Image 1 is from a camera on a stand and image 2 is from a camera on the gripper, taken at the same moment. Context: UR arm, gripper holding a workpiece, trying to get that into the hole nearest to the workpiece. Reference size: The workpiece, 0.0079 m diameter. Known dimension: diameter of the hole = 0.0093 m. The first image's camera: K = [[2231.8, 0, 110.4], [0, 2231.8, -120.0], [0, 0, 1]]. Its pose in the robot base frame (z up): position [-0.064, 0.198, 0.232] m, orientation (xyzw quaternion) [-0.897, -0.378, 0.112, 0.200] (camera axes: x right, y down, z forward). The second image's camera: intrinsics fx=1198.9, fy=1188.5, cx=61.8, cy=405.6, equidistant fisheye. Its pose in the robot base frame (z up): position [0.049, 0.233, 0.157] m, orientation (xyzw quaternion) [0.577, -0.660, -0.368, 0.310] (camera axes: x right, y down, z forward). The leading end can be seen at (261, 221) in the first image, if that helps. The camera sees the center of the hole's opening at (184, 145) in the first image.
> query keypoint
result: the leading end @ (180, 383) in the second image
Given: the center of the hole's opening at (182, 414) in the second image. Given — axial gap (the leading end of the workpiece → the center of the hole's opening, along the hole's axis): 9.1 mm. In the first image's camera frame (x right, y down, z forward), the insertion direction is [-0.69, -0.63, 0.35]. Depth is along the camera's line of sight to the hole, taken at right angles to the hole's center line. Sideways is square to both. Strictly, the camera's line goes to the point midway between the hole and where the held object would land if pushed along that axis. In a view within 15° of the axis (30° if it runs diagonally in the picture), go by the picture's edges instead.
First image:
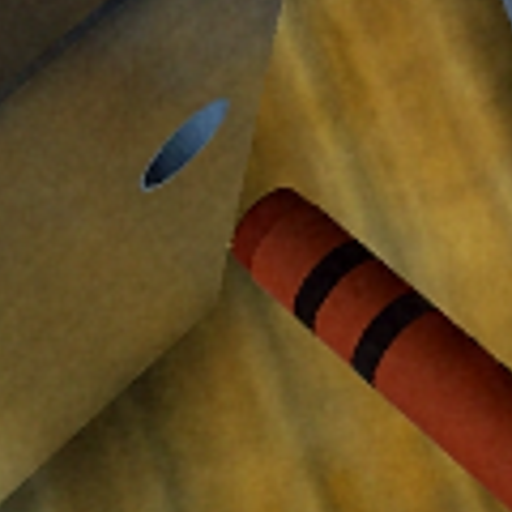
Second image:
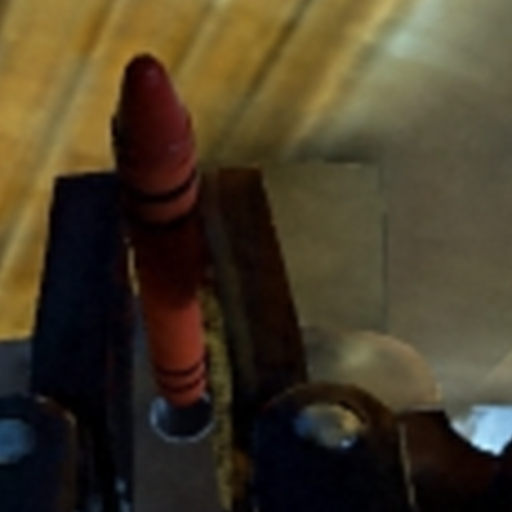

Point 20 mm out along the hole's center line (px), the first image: (360, 314)
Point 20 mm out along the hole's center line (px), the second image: (174, 341)
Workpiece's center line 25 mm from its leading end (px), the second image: (173, 323)
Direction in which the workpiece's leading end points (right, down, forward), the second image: [0.13, 0.30, 0.94]
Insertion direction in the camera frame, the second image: [0.14, 0.53, 0.83]
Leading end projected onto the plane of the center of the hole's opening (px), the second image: (183, 415)
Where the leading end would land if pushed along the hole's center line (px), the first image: (183, 145)
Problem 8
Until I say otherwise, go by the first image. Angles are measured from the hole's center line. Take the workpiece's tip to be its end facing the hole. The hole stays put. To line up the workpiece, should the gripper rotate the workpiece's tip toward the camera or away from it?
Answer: Rotate the tip 15° toward the camera.
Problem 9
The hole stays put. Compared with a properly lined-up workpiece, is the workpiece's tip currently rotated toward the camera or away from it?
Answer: The tip is rotated 15° away from the camera.
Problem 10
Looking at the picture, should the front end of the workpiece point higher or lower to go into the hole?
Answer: higher
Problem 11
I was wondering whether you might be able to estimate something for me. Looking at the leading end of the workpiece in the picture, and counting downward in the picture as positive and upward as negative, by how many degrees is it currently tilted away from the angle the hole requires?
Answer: +2°
